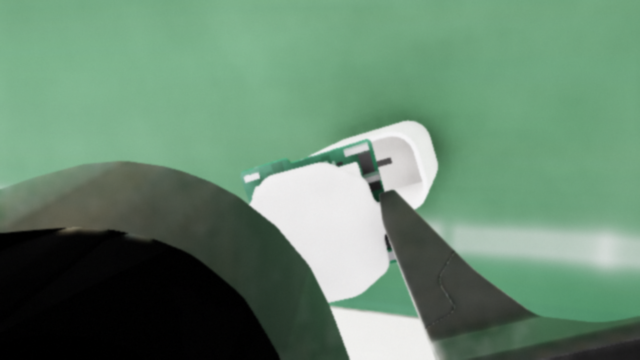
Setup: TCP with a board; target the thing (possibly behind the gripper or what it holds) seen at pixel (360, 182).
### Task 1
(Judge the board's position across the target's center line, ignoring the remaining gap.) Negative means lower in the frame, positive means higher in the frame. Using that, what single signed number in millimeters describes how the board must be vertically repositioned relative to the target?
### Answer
+3.1 mm
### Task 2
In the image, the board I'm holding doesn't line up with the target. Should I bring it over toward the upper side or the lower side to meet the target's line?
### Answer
upper
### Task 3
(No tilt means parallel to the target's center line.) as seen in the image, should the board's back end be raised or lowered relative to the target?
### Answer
it should be raised.
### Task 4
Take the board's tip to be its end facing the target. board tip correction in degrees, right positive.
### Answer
13
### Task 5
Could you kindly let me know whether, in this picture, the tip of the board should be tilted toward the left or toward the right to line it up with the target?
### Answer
The tip should be tilted toward the right.
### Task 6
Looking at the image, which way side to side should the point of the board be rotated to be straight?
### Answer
Right
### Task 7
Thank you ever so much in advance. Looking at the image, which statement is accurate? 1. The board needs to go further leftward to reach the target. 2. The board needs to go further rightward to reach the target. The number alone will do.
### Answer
2
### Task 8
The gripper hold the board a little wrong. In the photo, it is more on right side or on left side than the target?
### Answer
Left side
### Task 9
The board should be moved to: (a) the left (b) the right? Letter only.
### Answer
b
